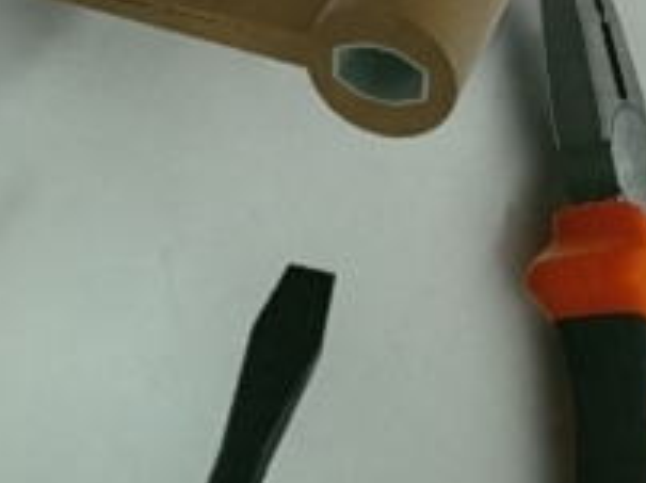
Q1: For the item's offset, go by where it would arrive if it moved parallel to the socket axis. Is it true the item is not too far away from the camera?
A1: No

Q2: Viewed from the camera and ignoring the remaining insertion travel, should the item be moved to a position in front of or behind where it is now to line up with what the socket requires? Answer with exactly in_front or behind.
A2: in_front

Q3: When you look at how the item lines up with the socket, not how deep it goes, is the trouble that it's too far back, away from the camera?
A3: Yes

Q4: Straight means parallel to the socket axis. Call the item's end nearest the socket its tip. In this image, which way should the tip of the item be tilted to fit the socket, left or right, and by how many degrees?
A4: Right, 7 degrees

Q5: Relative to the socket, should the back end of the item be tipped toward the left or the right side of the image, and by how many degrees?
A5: Toward the left side, 7 degrees

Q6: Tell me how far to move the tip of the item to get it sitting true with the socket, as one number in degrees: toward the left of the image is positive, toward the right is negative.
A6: -7°
